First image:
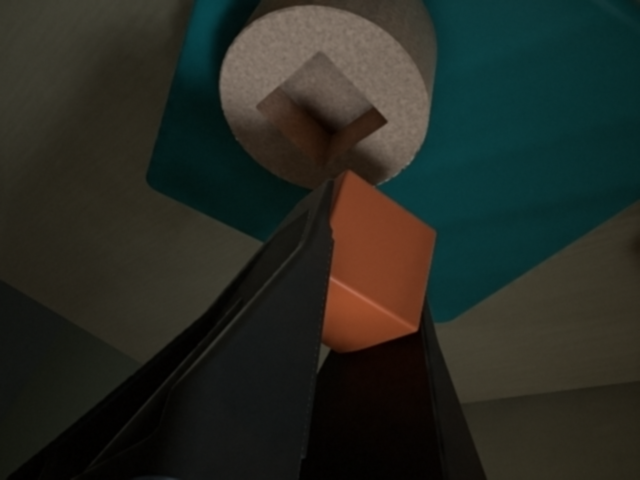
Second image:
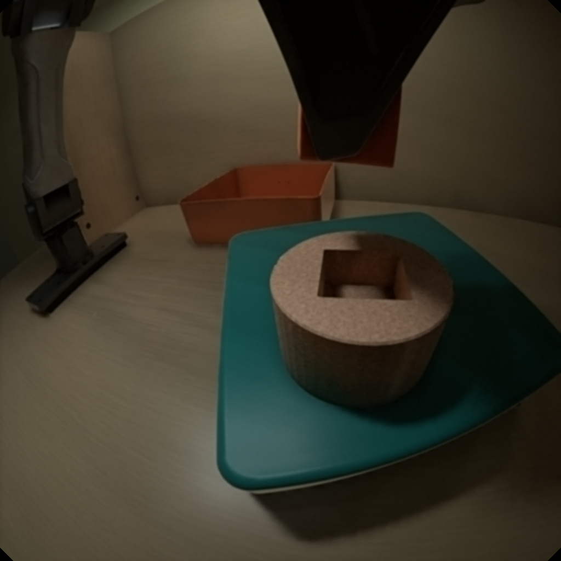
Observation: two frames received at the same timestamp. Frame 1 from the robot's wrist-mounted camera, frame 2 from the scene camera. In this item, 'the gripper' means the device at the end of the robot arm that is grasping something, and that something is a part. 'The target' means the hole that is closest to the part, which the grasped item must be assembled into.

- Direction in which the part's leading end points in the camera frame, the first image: [0.28, -0.78, 0.56]
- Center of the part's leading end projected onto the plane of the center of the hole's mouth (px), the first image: (378, 140)
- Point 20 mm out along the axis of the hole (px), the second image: (367, 218)
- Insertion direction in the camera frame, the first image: [0.22, -0.73, 0.64]
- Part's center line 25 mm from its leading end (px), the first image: (334, 302)
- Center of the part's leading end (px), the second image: (340, 156)
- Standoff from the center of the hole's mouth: 36.5 mm

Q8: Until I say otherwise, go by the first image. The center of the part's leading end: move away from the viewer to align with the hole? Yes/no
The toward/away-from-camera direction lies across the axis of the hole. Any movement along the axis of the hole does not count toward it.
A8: No

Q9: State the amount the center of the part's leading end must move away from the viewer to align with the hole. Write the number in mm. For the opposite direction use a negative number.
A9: -3.3
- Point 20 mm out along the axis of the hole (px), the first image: (305, 154)
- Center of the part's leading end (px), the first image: (359, 223)

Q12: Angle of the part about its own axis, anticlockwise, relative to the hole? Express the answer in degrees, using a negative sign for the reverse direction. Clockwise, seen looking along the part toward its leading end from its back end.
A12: +9

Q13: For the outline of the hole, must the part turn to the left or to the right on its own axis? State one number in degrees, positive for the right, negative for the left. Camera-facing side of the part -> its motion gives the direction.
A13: +9

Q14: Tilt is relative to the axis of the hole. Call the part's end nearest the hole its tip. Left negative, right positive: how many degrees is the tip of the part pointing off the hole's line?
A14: 3°

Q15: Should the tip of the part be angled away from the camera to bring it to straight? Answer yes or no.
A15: yes

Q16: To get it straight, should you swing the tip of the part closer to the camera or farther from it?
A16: farther
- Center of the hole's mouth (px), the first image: (320, 114)
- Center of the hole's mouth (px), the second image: (363, 271)
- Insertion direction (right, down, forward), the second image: [0.11, 0.81, 0.58]
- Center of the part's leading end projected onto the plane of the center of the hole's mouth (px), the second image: (341, 245)

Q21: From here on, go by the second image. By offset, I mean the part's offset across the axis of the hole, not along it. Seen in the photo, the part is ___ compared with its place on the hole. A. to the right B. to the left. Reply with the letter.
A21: B

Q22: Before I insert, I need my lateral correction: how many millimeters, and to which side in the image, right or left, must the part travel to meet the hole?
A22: 8.8 mm, right

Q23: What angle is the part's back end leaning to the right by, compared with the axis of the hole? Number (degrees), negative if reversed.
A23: +6

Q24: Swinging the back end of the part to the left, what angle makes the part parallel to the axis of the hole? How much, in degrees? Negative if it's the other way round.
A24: +6
